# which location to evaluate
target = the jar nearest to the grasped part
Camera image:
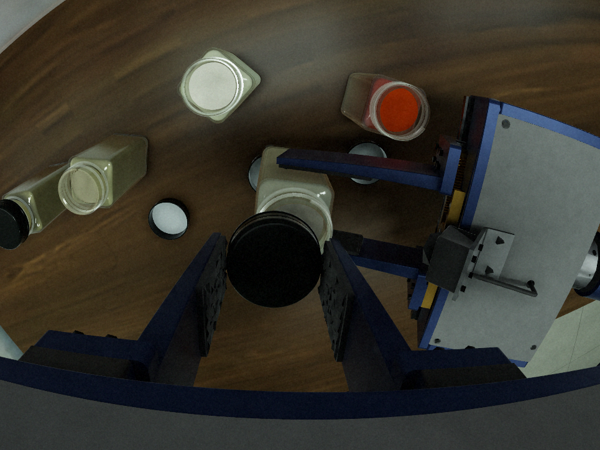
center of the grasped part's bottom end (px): (273, 255)
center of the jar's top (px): (294, 235)
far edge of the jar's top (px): (295, 267)
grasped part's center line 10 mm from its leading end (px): (274, 264)
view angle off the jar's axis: 27°
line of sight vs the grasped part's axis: 20°
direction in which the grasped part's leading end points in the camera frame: [-0.05, -0.39, 0.92]
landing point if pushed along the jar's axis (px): (274, 242)

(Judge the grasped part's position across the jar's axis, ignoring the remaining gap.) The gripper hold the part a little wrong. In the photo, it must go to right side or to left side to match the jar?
Right side

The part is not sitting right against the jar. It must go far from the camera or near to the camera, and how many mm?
Near to the camera, by 3.2 mm.

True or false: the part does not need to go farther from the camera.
True

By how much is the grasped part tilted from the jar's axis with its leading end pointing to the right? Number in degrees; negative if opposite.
-1

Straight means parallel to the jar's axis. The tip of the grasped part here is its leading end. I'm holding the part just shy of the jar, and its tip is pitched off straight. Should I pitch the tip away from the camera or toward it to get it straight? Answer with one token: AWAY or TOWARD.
TOWARD

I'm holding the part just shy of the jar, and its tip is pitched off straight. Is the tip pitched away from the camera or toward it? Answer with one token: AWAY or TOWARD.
AWAY
